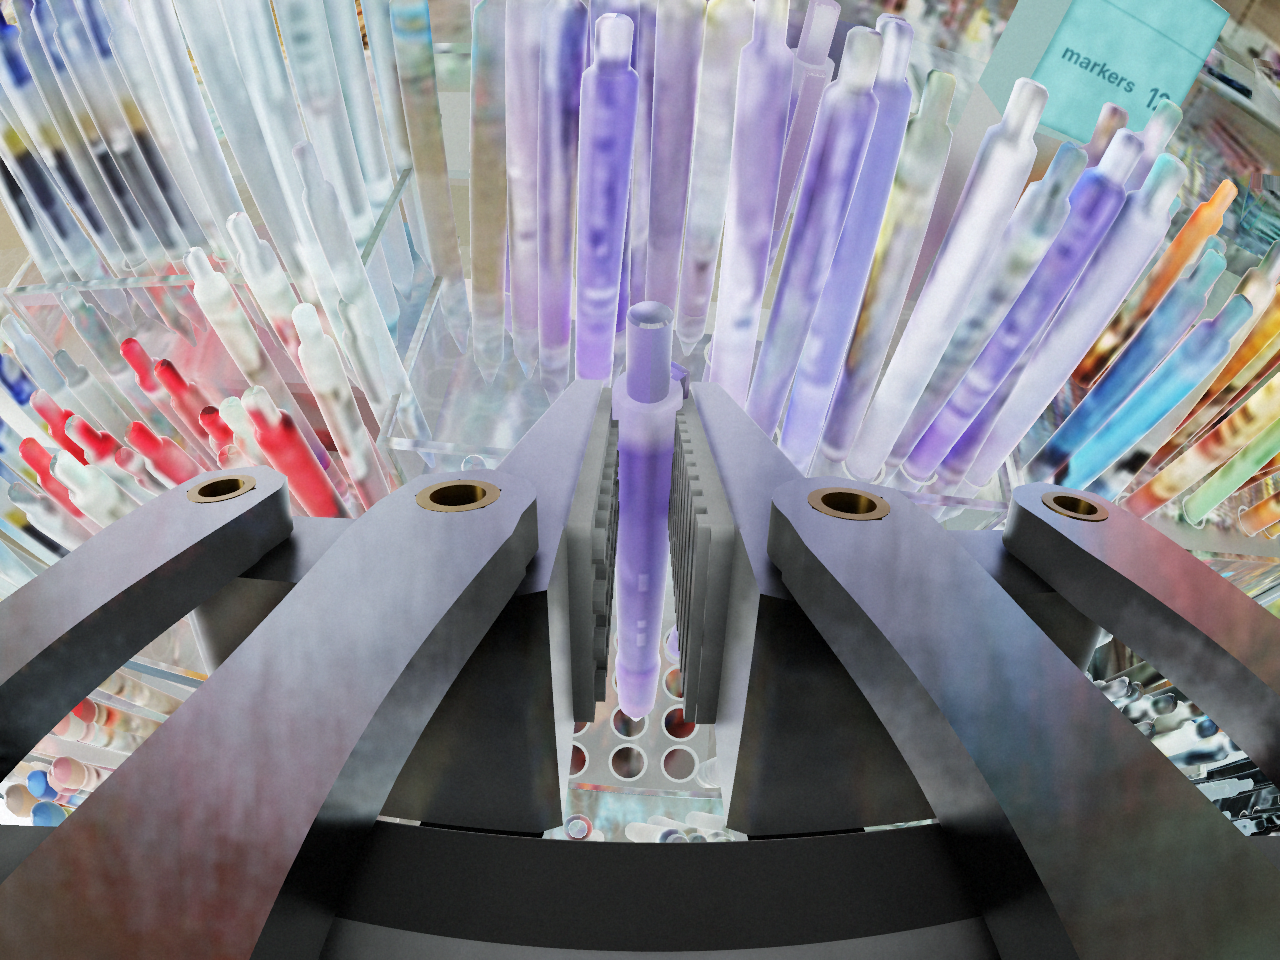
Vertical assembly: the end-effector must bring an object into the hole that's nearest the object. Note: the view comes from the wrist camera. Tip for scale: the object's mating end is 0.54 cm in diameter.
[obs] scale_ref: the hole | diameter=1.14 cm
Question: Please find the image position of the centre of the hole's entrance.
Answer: (629, 721)

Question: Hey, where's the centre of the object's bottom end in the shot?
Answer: (635, 719)

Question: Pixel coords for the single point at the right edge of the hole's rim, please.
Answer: (645, 721)

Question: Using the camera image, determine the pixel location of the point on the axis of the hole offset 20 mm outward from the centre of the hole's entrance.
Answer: (633, 714)

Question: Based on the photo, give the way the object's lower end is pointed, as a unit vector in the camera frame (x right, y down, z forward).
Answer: [-0.02, 0.65, 0.76]

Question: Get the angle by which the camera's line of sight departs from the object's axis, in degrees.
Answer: 19°

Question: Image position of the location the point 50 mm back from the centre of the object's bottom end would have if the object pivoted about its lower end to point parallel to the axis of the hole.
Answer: (651, 694)

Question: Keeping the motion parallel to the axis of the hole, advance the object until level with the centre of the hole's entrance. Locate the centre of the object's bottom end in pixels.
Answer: (629, 729)

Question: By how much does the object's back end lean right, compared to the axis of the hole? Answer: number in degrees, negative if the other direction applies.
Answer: -3

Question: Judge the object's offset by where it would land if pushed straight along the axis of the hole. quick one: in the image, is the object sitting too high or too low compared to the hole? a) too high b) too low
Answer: b

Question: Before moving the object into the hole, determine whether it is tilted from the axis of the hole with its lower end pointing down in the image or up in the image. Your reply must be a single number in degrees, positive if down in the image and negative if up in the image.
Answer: 13

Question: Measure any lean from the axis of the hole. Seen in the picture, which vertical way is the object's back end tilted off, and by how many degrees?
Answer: Up, 13°
